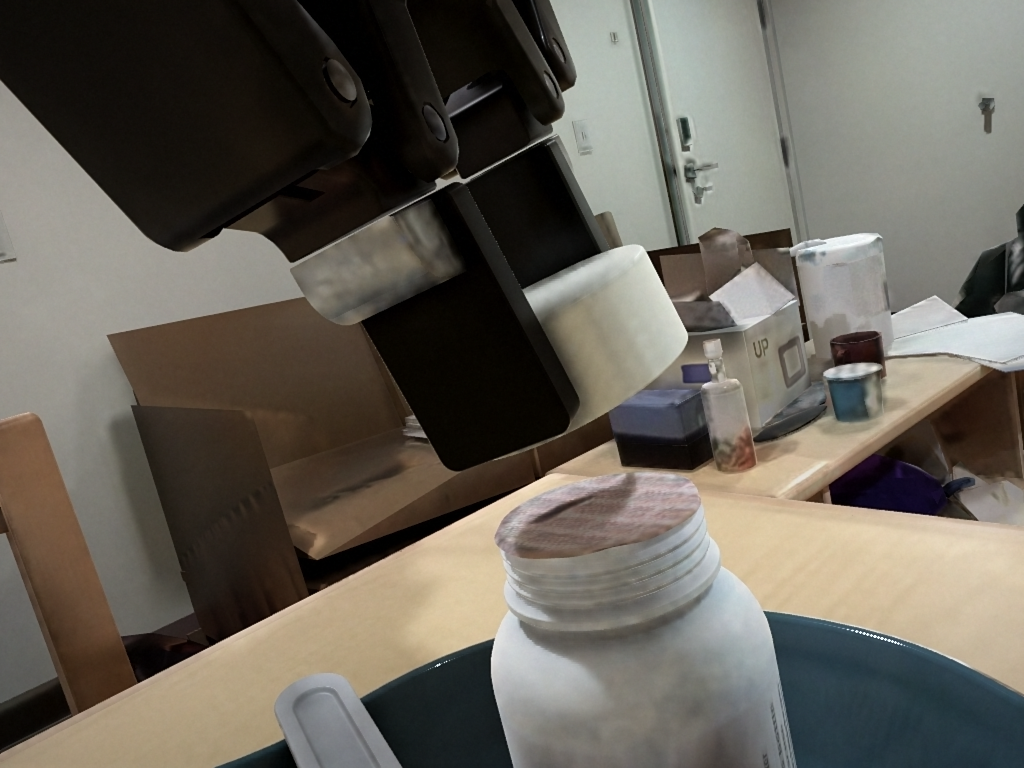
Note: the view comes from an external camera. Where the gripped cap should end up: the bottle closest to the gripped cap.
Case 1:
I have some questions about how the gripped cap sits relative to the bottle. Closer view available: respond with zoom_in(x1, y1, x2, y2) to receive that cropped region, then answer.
zoom_in(400, 270, 810, 680)
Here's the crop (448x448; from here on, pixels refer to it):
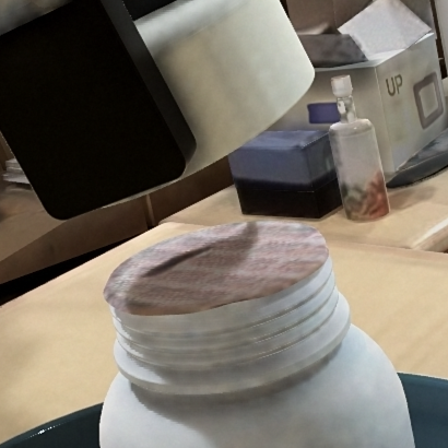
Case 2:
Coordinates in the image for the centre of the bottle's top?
(216, 261)
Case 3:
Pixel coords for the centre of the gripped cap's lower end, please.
(185, 133)
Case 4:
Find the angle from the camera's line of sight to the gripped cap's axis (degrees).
76 degrees
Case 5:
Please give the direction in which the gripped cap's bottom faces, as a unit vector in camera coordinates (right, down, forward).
[0.47, 0.86, 0.20]
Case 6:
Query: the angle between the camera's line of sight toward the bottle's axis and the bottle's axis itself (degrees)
70 degrees
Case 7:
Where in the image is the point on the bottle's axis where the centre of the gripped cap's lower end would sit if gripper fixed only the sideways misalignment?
(187, 133)
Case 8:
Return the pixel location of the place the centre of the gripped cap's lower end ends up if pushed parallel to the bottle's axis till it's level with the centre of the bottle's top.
(213, 262)
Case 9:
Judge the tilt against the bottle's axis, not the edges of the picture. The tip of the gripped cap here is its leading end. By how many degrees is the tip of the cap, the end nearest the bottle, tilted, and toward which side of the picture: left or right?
15° to the right
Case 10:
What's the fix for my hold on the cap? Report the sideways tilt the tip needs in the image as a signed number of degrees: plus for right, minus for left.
-15°
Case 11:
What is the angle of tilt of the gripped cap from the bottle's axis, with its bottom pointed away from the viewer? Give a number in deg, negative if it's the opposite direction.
2
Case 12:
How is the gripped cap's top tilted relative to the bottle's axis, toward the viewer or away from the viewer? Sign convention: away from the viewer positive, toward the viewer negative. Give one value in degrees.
-2
